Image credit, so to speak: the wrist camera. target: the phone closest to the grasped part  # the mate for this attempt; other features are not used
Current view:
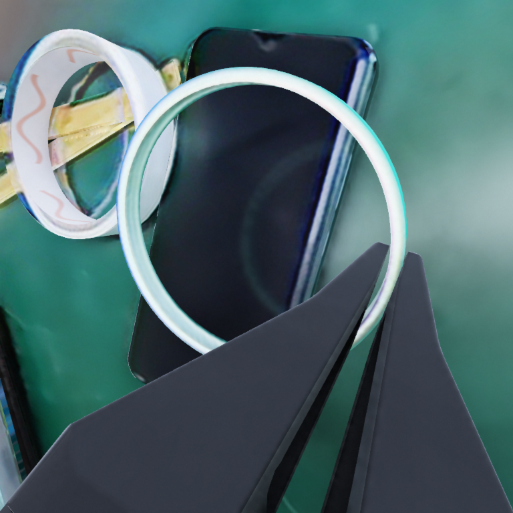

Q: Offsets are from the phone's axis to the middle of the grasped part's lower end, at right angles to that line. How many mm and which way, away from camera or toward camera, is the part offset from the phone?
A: 29 mm toward the camera.
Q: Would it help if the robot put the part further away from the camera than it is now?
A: Yes
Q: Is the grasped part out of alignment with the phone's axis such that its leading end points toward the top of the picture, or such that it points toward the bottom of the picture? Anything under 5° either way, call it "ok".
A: Up
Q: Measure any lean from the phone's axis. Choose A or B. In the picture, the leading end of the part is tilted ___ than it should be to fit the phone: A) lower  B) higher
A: B
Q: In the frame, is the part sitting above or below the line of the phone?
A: Above
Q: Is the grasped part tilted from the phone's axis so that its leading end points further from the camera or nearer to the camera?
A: Further
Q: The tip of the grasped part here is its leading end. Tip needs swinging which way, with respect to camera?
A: Toward the camera.
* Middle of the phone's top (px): (226, 238)
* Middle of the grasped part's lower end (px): (250, 231)
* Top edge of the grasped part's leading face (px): (231, 73)
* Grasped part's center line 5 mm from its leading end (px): (243, 235)
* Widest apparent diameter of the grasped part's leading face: 297 px
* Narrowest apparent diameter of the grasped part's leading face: 266 px
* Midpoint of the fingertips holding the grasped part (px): (392, 264)
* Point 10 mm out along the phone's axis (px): (212, 239)
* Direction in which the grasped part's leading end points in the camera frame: [0.38, -0.29, 0.88]
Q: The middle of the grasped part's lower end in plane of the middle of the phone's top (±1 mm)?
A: No
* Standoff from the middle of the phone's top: 34 mm
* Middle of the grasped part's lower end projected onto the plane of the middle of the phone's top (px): (294, 231)
